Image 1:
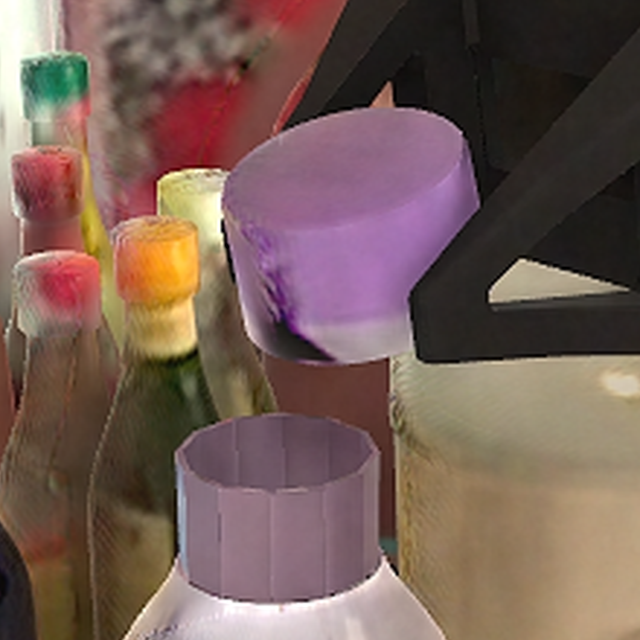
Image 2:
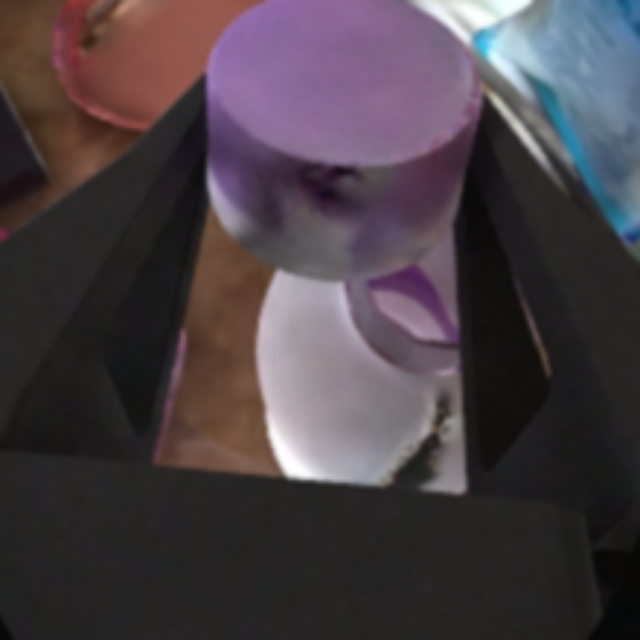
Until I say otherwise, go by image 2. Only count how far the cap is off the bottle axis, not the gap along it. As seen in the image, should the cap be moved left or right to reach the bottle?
Right

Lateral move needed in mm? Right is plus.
27 mm

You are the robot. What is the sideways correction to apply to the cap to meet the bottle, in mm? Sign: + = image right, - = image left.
+27 mm

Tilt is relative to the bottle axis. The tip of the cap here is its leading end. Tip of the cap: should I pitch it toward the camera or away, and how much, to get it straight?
Away, 15°
